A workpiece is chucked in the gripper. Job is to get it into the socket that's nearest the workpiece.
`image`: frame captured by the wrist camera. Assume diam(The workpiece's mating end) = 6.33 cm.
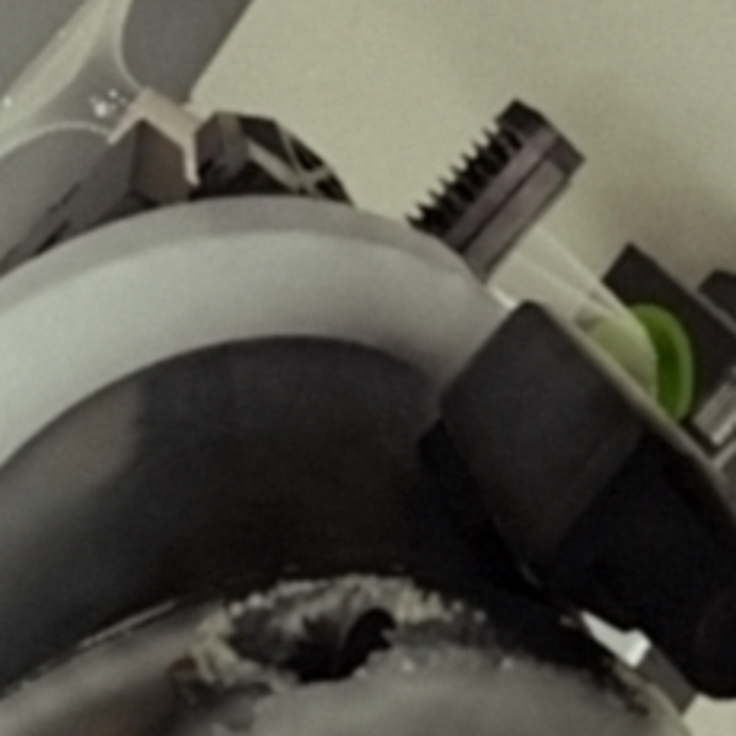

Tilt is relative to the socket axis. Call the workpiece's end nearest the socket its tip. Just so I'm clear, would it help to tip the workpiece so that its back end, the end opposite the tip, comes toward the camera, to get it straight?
No

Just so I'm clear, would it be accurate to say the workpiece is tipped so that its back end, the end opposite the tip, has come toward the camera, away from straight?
Yes
